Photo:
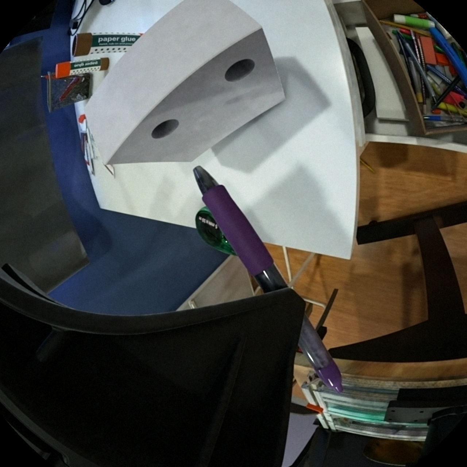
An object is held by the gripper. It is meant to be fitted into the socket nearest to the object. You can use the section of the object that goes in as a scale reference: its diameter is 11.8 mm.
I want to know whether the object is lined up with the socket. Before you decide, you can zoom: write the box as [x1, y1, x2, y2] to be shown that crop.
[90, 80, 300, 290]
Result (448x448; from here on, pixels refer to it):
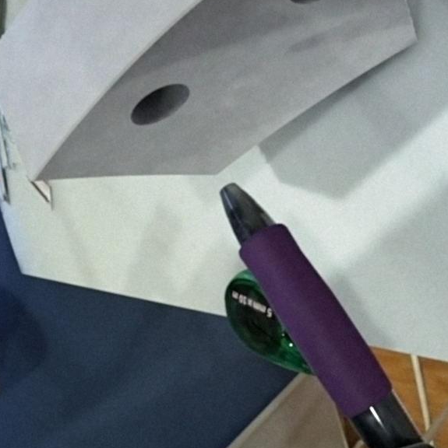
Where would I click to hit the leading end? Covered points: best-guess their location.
[227, 188]
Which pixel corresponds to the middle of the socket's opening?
[160, 105]
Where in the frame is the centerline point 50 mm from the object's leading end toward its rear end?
[356, 386]
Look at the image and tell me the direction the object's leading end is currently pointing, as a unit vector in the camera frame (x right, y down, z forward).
[-0.54, -0.84, 0.06]
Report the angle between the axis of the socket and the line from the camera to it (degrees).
61°
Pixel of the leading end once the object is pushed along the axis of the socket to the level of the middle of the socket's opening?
[169, 89]
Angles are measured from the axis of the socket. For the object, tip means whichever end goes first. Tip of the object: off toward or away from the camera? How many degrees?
Away, 10°
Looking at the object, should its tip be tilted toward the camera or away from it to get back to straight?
toward
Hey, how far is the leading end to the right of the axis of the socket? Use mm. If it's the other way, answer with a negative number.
3.7
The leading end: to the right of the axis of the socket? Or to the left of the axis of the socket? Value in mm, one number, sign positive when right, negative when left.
3.7
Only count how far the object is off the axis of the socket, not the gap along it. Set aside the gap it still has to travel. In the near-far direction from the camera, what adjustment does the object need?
Move it farther from the camera.
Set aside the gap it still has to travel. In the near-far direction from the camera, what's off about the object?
It's too near the camera.
